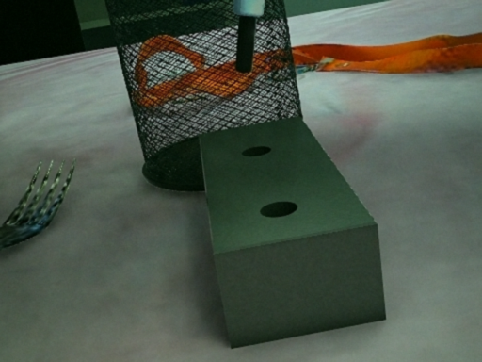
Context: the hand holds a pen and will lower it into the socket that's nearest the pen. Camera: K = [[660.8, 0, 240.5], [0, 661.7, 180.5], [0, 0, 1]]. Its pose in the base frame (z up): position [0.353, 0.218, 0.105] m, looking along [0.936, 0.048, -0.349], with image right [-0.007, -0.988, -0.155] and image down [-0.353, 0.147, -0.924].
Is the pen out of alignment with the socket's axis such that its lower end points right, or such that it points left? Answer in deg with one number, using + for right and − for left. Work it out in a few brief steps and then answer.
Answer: Lower end at x=243, y=72
20 mm back along its center line: x=248, y=12
If it were straight, that would be at x=234, y=13
The difference has a component of 13.9 px right
At about 2.99 px/mm, that's 13.9 / 2.99 = 4.6 mm
Its upper end leans asin(4.6 / 20) = 13° that way, so its lower end points left
Answer: -13
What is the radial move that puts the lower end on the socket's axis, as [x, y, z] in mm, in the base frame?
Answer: [2.5, -0.1, 0.0]
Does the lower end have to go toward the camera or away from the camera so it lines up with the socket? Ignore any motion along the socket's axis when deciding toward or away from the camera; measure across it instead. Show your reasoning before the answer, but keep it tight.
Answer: Lower end at x=243, y=72, socket at x=256, y=151
Gap along the axis ≈ 29.8 mm
Pushed straight in, it lands at x=256, y=153
Its miss has a component of 2.1 px toward the camera
Scale that way ≈ 0.86 px/mm
Offset = 2.1 / 0.86 = 2.4 mm
Answer: away
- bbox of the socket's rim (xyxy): [241, 146, 271, 156]
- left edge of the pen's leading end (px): x=234, y=71
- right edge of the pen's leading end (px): x=252, y=72
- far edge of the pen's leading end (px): x=243, y=70
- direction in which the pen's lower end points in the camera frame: [-0.08, 0.95, 0.31]
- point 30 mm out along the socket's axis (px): x=243, y=70
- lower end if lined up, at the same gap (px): x=243, y=70
